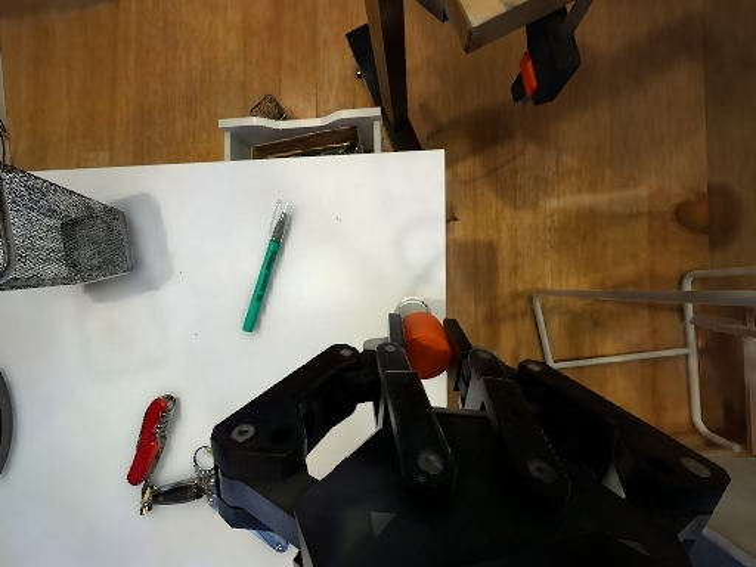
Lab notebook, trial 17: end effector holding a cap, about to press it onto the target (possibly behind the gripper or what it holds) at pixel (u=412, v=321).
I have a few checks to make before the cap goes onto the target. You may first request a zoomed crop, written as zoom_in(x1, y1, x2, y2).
zoom_in(340, 260, 490, 410)
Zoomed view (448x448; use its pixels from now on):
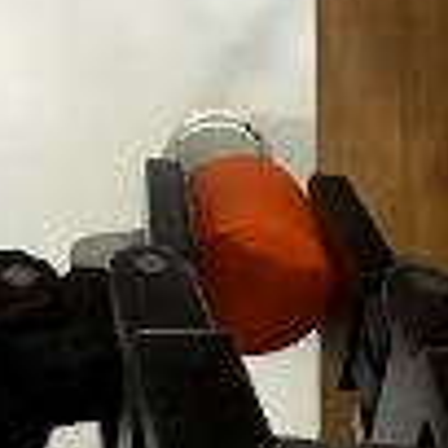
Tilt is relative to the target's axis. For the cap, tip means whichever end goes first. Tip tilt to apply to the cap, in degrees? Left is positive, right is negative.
-4°
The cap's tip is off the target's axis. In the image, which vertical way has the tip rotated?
Up
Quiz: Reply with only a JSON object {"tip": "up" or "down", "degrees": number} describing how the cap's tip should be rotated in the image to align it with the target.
{"tip": "down", "degrees": 20}
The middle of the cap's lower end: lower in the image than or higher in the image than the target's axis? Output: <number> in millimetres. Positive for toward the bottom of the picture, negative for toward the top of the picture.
6
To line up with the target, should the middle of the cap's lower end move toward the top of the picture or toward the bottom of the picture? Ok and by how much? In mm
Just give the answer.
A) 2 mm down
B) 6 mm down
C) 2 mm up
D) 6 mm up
D
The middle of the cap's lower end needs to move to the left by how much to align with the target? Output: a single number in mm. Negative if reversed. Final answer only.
3
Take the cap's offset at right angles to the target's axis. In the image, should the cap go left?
Yes
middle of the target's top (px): [218, 183]
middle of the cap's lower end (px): [236, 218]
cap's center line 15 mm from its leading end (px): [246, 259]
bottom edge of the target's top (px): [218, 241]
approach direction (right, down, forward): [0.11, 0.02, 0.99]
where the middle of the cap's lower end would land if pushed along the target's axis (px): [235, 210]
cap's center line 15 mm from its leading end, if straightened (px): [239, 230]
